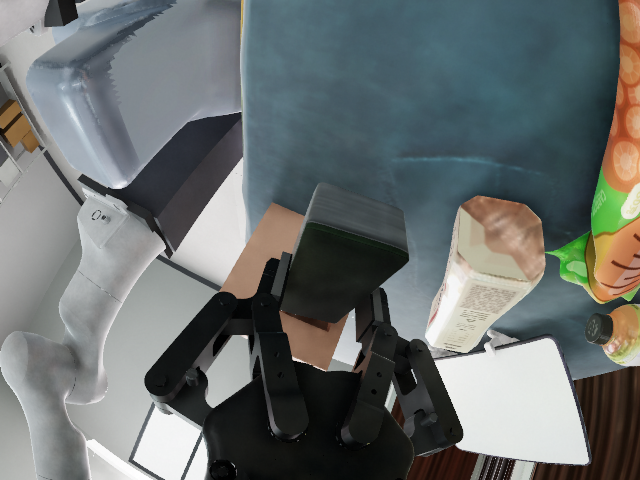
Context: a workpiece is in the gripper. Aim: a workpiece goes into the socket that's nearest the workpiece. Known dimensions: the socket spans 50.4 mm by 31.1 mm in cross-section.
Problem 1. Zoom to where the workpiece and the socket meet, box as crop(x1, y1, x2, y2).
crop(230, 190, 390, 350)
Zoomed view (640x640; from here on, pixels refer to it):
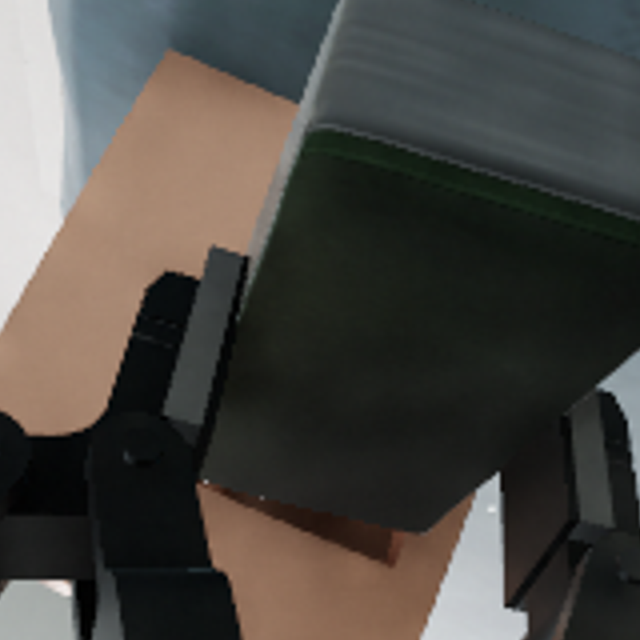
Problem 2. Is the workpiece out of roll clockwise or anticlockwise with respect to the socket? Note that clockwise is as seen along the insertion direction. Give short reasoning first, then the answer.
Across its leading end, its midline runs from [200, 408] to [429, 472]
Matched to the socket, that would run from [206, 390] to [424, 490]
So it's rolled about 10° anticlockwise
Answer: Anticlockwise
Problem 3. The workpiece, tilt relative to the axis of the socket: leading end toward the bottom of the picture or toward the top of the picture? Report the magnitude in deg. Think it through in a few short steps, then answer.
Leading end at [316, 441]
50 mm back along its center line: [387, 336]
If it were straight, that would be at [373, 359]
The difference has a component of 24.3 px toward the top of the picture
At about 6.08 px/mm, that's 24.3 / 6.08 = 4.0 mm
Its tail end leans asin(4.0 / 50) = 5° that way, so its leading end points toward the bottom of the picture
Answer: Down, 5°
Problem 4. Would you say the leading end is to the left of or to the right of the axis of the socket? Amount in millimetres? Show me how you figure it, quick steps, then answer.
Leading end at [316, 441], socket at [306, 450]
Gap along the axis ≈ 7.6 mm
Pushed straight in, it lands at [309, 451]
Its miss has a component of 3.3 px to the right
Scale that way ≈ 4.94 px/mm
Offset = 3.3 / 4.94 = 0.7 mm
Answer: Right, 0.7 mm
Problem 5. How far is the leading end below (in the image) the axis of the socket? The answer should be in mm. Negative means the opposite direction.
0.0
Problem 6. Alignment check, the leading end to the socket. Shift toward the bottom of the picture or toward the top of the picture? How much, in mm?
0.0 mm
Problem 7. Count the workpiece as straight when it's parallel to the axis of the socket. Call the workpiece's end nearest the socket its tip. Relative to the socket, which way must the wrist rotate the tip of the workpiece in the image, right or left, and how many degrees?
Right, 3 degrees
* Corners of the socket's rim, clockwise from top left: [223, 333], [445, 434], [392, 571], [158, 465]
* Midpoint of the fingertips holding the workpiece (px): [383, 361]
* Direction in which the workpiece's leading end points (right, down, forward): [-0.26, 0.51, 0.82]
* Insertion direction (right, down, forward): [-0.21, 0.45, 0.87]
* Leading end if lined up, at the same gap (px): [312, 441]
